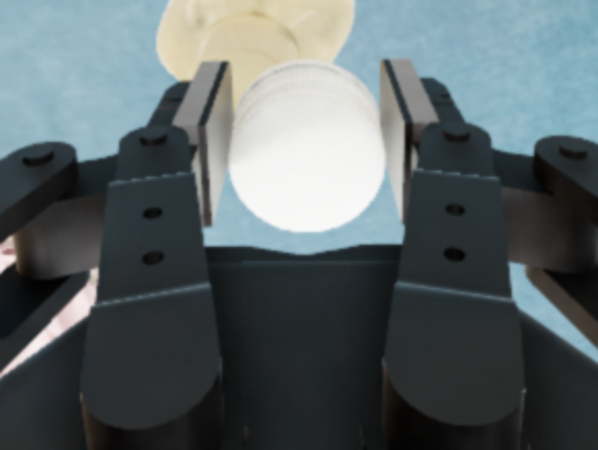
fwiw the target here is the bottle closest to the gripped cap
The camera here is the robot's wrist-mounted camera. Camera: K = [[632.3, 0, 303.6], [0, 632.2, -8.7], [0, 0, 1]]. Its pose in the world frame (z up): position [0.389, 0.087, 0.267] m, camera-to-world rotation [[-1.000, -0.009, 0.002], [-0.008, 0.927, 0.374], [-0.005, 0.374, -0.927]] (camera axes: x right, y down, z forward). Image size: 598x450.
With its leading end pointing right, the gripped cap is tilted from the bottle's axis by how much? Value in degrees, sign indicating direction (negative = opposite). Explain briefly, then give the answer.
Leading end at (306, 128)
10 mm back along its center line: (306, 147)
If it were straight, that would be at (306, 151)
The difference has a component of 0.4 px left
At about 4.13 px/mm, that's 0.4 / 4.13 = 0.1 mm
Its back end leans asin(0.1 / 10) = 1° that way, so its leading end points right
So: 1

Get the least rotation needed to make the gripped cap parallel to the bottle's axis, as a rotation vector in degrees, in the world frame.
[-8, 0, 0]

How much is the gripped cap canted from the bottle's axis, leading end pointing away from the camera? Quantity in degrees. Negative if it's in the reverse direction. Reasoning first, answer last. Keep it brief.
Leading end at (306, 128)
10 mm back along its center line: (306, 147)
If it were straight, that would be at (306, 151)
The difference has a component of 4.6 px towards the camera
At about 3.45 px/mm, that's 4.6 / 3.45 = 1.3 mm
Its back end leans asin(1.3 / 10) = 7° that way, so its leading end points away from the camera
So: 7

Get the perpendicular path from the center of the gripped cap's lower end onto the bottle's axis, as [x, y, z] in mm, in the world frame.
[18.0, 0.2, 0.0]

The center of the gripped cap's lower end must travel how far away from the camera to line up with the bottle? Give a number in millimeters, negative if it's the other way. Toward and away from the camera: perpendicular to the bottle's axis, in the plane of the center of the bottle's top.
1.8

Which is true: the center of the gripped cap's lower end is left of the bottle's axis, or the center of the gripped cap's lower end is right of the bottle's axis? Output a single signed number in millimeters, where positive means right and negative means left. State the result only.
17.9

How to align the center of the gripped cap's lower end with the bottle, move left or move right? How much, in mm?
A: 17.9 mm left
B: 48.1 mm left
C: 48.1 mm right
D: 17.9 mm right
A

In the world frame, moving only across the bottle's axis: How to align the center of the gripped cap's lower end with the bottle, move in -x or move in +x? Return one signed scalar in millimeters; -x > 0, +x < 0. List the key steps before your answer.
Move right ≈ -17.9 mm, along [-1.00, 0.09, 0.00]
Move away from the camera ≈ 1.8 mm, along [0.09, 1.00, 0.00]
x: -17.9 × -1.0 + 1.8 × 0.09 = 18.1 mm
So: -18.1

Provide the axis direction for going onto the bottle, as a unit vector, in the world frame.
[0.00, 0.00, -1.00]

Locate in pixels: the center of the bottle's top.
(242, 98)

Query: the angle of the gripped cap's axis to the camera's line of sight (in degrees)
27

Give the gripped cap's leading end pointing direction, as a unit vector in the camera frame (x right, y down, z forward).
[0.00, -0.25, 0.97]

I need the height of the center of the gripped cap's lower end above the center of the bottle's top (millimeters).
14.7

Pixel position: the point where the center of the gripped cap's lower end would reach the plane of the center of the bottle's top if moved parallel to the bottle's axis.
(306, 97)

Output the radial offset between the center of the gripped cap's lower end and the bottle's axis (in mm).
18.0
